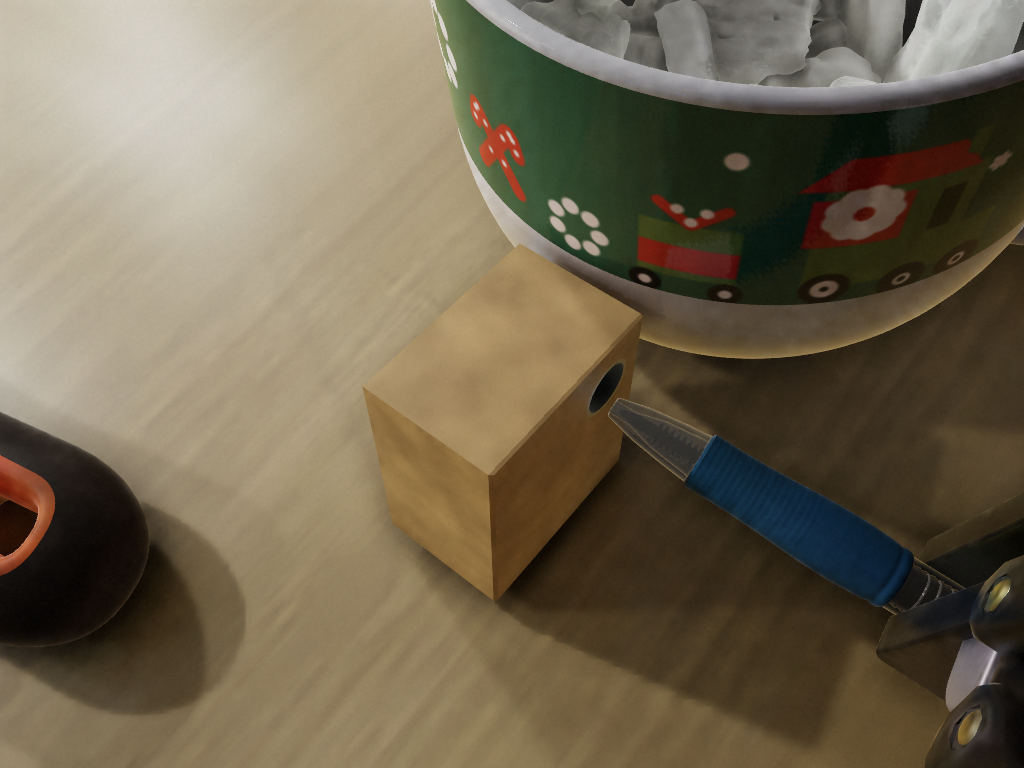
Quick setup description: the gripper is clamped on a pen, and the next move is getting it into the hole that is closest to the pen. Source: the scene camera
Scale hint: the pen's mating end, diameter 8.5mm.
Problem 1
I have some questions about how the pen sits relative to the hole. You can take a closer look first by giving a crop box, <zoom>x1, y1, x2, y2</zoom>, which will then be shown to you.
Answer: <zoom>550, 320, 790, 560</zoom>
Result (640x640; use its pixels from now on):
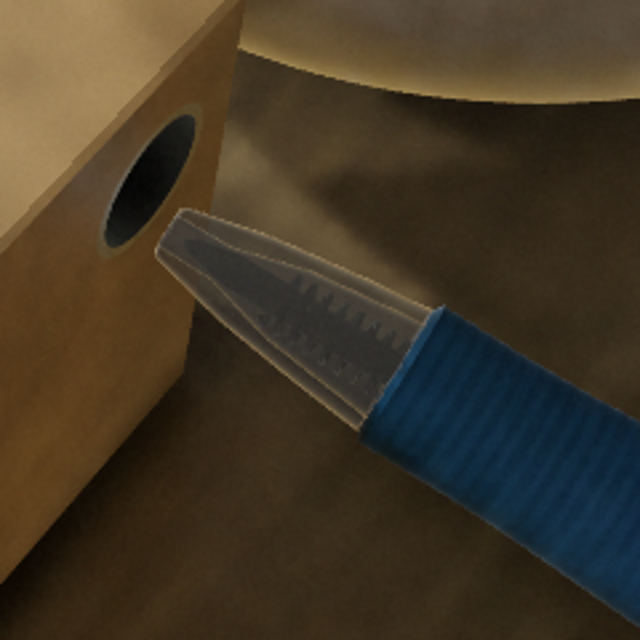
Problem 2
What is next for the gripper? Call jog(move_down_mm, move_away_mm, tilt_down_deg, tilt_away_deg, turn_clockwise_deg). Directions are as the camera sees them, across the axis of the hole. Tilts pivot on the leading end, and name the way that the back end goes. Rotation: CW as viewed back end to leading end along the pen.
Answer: jog(-2.1, -3.4, 0, -12, 0)
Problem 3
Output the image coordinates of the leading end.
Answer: [167, 230]
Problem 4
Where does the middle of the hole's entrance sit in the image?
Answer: [150, 181]
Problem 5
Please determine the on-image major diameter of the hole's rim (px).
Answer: 155 px
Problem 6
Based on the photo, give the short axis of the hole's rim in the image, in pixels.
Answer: 45 px
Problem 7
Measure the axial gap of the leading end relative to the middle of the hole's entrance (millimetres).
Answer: 1.7 mm
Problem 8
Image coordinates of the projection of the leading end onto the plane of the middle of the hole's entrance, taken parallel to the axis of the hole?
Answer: [146, 216]
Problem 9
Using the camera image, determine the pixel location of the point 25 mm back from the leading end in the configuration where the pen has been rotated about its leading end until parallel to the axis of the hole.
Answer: [504, 442]
